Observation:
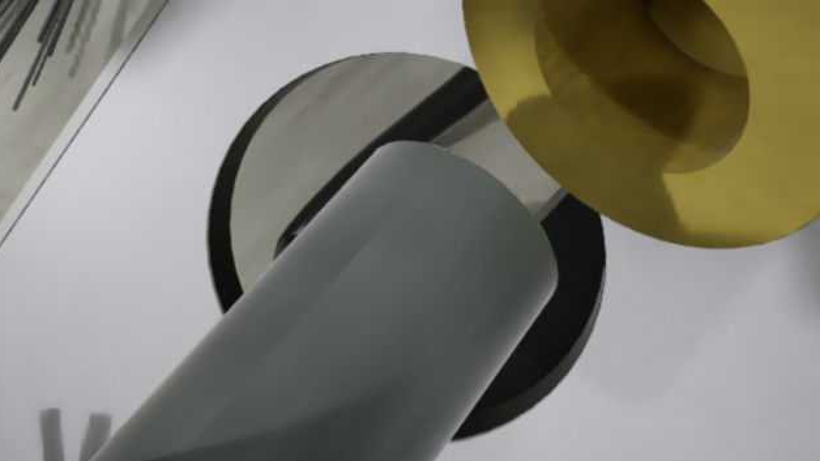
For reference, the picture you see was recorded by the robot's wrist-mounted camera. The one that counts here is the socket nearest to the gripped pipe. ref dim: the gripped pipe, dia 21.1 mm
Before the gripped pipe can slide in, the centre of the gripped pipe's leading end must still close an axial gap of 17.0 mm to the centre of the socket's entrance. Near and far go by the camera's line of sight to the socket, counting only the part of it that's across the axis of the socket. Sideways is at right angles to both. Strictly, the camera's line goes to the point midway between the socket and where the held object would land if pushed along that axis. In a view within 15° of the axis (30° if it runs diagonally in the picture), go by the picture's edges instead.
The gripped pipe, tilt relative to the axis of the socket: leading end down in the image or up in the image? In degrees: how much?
up, 7°

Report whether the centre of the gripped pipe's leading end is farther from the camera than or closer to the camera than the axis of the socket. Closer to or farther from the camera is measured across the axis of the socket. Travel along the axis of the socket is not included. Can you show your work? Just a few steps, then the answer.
Leading end at (459, 226), socket at (633, 73)
Gap along the axis ≈ 17.0 mm
Pushed straight in, it lands at (564, 128)
Its miss has a component of 87.6 px farther from the camera
Scale that way ≈ 7.09 px/mm
Offset = 87.6 / 7.09 = 12.4 mm
So: farther

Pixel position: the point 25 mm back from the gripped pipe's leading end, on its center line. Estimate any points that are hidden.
(290, 435)

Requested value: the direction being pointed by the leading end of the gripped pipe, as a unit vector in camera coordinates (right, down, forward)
[0.57, -0.68, 0.46]

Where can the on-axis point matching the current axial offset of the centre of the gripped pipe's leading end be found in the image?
(521, 181)

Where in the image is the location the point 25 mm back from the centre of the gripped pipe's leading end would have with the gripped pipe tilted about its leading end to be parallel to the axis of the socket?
(265, 411)

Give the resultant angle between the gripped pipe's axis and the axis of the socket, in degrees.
7°

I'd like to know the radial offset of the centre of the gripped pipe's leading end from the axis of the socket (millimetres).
12.4 mm
